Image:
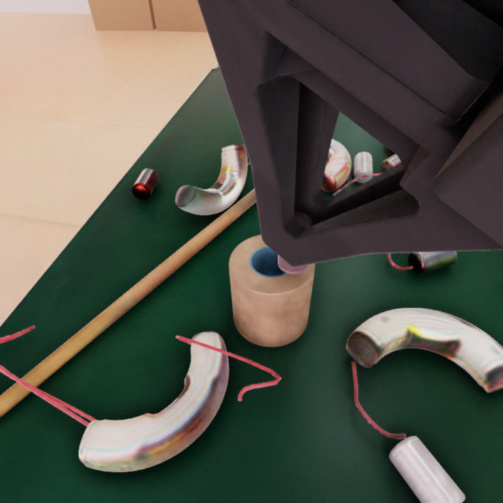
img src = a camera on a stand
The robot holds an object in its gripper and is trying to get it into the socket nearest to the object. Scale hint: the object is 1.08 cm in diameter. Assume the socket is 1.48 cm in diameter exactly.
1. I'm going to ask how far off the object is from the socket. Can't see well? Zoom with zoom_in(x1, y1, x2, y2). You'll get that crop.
zoom_in(220, 200, 380, 360)
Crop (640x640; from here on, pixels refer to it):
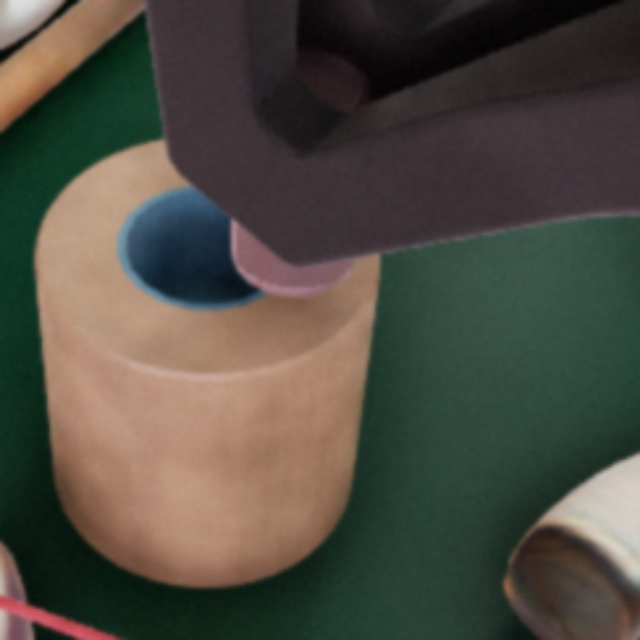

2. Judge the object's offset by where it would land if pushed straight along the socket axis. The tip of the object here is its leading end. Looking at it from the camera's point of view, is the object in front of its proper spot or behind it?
front

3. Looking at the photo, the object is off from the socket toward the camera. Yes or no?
Yes

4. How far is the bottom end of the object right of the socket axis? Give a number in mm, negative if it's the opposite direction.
+8

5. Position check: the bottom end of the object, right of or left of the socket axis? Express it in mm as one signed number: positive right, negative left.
+8

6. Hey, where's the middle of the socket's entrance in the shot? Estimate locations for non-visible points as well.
(206, 245)

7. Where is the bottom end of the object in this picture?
(293, 258)

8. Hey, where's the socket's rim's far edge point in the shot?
(210, 190)

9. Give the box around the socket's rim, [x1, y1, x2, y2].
[125, 190, 287, 304]

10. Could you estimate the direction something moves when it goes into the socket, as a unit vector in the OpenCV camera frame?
[0.02, 0.73, 0.68]

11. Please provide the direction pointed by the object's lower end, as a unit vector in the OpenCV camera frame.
[0.04, 0.74, 0.67]

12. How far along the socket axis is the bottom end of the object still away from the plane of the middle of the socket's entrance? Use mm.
4 mm

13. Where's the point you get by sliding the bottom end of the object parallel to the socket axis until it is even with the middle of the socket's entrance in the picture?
(291, 293)
